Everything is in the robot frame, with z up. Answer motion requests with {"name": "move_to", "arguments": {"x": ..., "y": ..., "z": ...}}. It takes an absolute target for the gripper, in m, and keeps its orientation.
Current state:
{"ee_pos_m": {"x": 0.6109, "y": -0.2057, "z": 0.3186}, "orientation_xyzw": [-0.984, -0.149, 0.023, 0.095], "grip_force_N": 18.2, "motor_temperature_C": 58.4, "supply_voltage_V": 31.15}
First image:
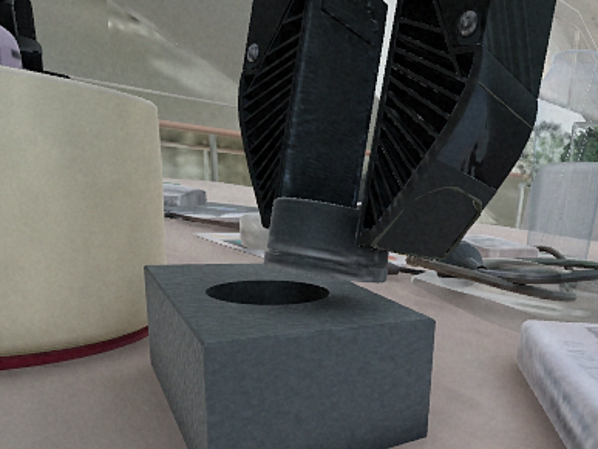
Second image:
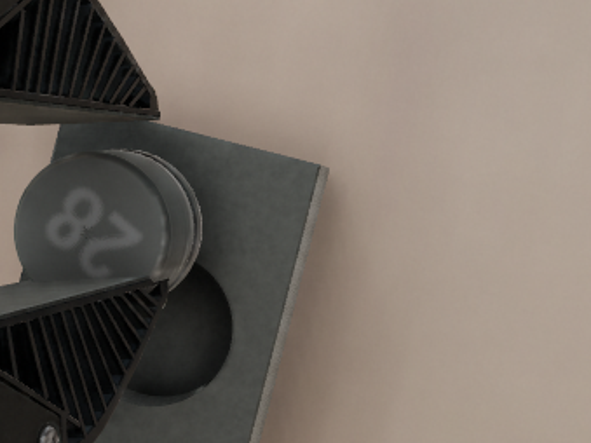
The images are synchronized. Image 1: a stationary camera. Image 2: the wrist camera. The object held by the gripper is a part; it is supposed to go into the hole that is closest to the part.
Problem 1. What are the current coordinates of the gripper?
{"x": 0.6109, "y": -0.2057, "z": 0.3186}
